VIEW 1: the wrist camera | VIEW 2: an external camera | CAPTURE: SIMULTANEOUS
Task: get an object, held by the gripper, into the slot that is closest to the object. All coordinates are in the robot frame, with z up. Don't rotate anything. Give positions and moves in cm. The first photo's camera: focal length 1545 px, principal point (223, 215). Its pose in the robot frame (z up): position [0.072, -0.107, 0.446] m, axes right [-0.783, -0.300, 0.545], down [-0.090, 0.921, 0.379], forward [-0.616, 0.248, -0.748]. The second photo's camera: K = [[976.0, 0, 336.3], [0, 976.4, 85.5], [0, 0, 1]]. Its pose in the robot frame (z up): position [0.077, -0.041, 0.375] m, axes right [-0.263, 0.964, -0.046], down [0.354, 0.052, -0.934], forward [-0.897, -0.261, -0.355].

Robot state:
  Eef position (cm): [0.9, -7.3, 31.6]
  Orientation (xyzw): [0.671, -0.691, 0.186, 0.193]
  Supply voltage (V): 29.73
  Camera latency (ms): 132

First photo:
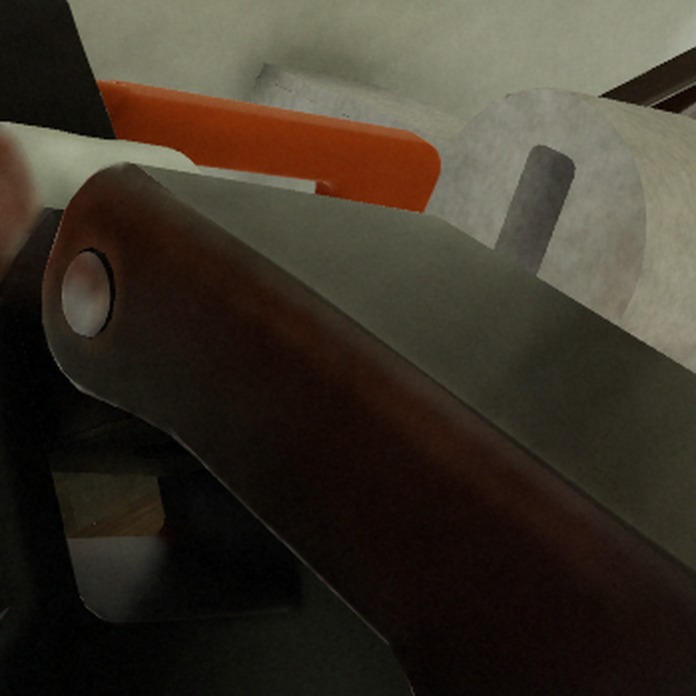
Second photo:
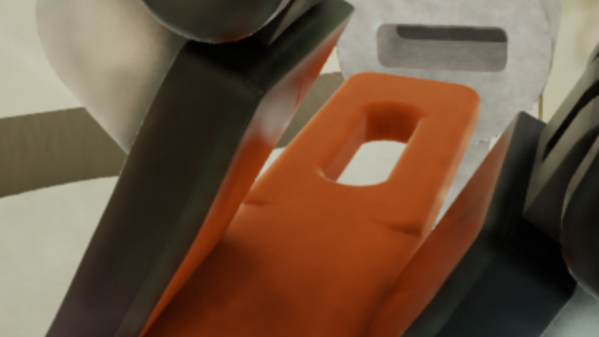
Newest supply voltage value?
29.73 V
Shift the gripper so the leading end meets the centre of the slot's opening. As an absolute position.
[-1.2, -7.3, 31.6]
